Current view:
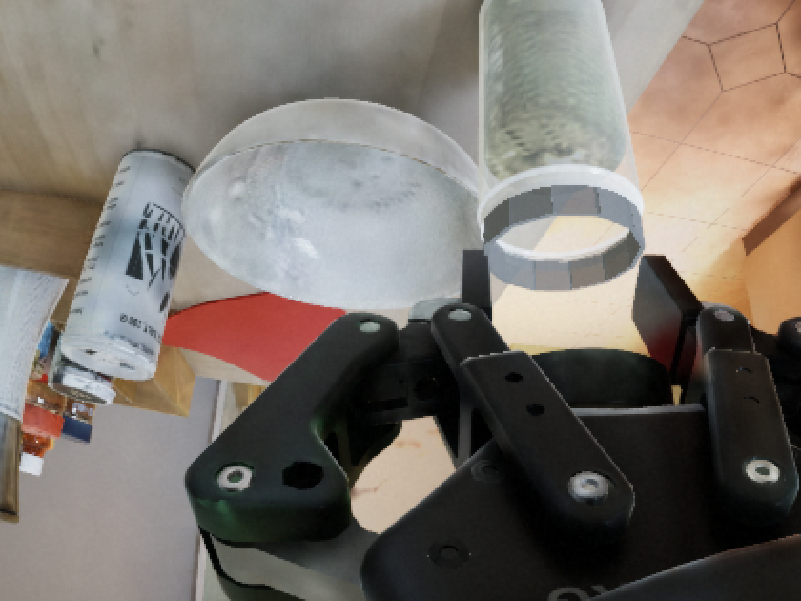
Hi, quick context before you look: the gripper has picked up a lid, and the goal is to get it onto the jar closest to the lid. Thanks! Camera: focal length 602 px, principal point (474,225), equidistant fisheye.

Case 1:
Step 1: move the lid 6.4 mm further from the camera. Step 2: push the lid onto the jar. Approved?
No. That move goes the wrong way. Swing the lid's rear end 7° further from the camera, pivoting on its leading end. Shift the lid 6.4 mm nearer to the camera. Then slide it straight on.

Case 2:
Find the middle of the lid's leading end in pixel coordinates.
(572,392)

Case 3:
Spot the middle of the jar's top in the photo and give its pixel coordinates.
(563,256)

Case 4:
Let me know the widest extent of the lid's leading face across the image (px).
197

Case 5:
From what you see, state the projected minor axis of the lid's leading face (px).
78

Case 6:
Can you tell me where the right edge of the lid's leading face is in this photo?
(670,382)

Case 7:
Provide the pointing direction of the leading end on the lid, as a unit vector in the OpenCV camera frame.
[0.01, -0.77, 0.63]

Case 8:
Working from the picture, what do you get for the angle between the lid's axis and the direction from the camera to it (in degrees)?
67

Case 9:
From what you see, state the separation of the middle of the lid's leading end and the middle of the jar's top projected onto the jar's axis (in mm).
36.3

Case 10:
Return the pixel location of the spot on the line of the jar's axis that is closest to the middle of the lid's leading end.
(572,386)

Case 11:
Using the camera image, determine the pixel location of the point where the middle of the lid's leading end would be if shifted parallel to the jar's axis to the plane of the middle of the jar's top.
(564,267)
